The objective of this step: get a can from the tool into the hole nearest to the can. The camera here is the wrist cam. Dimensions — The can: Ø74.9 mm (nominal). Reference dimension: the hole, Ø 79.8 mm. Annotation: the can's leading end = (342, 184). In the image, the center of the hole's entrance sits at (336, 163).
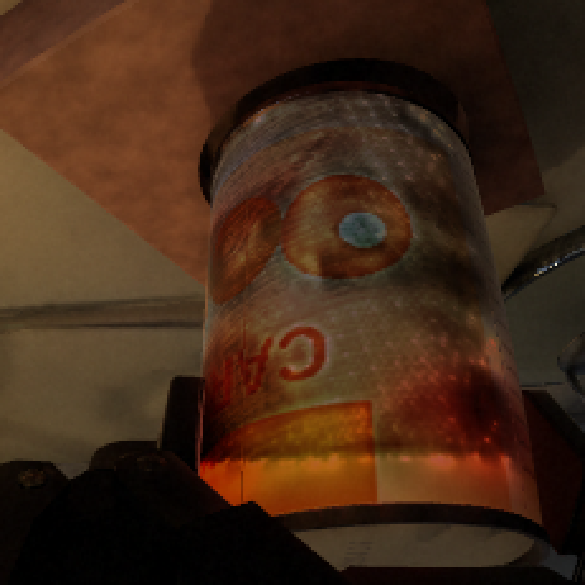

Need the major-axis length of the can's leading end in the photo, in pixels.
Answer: 264 px

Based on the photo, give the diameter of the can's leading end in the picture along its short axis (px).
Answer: 184 px

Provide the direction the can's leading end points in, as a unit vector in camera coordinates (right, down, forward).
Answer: [0.01, -0.85, 0.52]

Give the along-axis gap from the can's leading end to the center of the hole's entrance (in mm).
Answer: 8.1 mm

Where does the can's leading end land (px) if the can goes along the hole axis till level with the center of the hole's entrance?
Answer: (337, 163)

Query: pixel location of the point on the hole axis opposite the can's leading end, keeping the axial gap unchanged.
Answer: (342, 185)

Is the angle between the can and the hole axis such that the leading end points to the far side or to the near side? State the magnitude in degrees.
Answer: Far side, 6.0 degrees

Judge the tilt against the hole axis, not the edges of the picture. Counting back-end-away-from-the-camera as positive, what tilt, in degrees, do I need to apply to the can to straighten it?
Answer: 6.0 degrees

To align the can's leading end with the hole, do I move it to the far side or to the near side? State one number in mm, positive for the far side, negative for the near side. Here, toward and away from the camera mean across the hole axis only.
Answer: +0.1

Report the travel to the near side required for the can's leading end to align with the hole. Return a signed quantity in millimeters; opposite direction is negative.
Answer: -0.1

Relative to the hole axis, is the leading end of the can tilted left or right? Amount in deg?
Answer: Right, 6.8 degrees

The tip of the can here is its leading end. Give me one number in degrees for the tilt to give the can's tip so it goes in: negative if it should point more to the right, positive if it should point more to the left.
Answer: +6.8°
